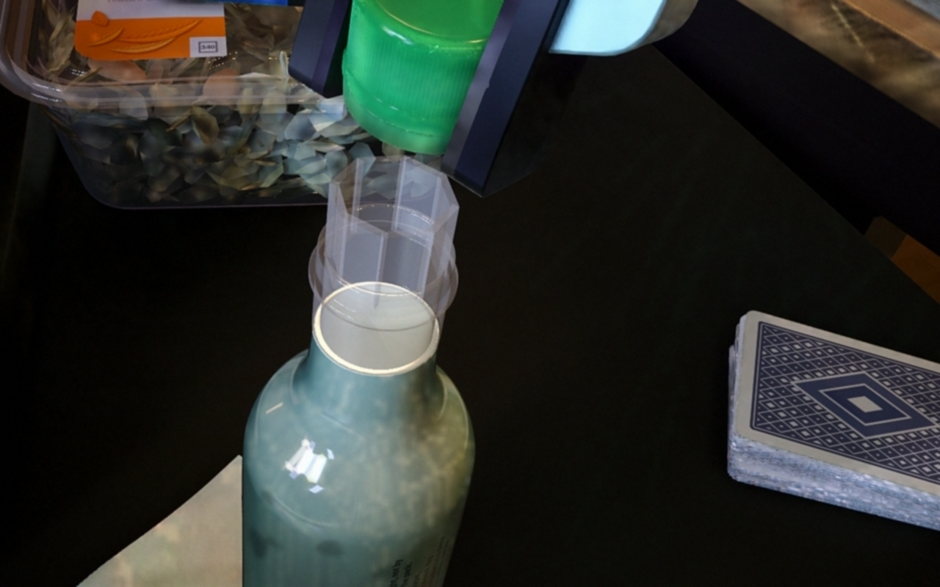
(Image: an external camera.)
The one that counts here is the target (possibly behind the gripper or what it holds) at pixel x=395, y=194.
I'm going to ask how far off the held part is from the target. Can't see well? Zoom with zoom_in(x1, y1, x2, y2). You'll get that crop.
zoom_in(270, 0, 600, 330)
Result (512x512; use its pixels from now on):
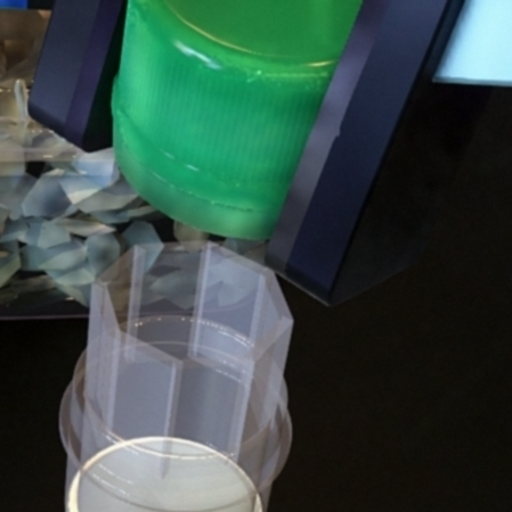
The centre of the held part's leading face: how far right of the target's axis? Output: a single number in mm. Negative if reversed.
+2.4
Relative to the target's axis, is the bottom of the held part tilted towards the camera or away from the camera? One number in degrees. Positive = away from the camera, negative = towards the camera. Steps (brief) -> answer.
If it were straight, the held part would be seen about 55° from end-on
It's seen about 50° from end-on
Its rear end leans 55 - 50 = 5° towards the camera, so its bottom points away from the camera
Final answer: +5
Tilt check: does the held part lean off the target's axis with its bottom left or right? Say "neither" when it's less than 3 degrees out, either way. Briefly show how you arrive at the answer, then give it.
Bottom at (238, 154)
10 mm back along its center line: (253, 73)
If it were straight, that would be at (250, 67)
The difference has a component of 3.4 px right
At about 10.54 px/mm, that's 3.4 / 10.54 = 0.3 mm
Its rear end leans asin(0.3 / 10) = 2° that way, so its bottom points left
Final answer: neither
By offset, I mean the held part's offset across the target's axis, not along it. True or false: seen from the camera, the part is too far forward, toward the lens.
False
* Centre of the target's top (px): (194, 302)
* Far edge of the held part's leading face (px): (248, 77)
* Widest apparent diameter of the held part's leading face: 253 px
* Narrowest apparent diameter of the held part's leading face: 163 px
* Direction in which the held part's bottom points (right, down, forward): [-0.18, 0.63, 0.76]
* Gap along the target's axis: 13.7 mm
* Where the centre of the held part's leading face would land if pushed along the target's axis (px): (223, 261)
